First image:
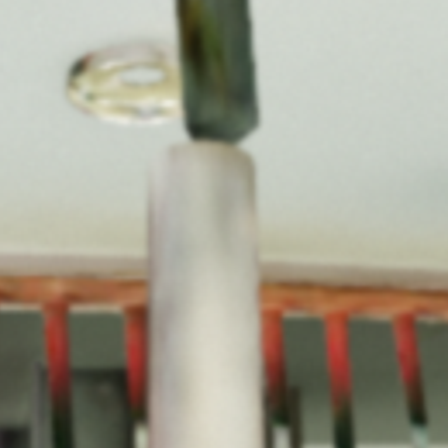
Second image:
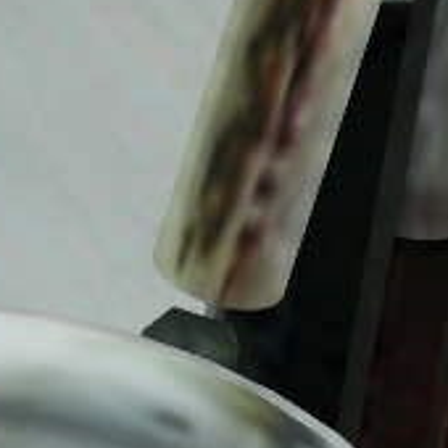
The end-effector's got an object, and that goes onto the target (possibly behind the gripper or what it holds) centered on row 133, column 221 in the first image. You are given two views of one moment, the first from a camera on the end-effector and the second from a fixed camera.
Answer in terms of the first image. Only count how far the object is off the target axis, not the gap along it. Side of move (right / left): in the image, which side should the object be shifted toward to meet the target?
Right
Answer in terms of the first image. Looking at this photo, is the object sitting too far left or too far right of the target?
It's sitting too far left.
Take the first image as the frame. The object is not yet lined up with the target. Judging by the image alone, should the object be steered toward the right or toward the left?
Toward the right
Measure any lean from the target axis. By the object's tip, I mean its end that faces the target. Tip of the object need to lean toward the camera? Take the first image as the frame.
Yes
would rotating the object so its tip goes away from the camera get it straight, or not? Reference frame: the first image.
no
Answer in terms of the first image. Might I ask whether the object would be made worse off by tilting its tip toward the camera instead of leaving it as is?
No
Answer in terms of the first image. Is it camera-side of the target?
Yes.
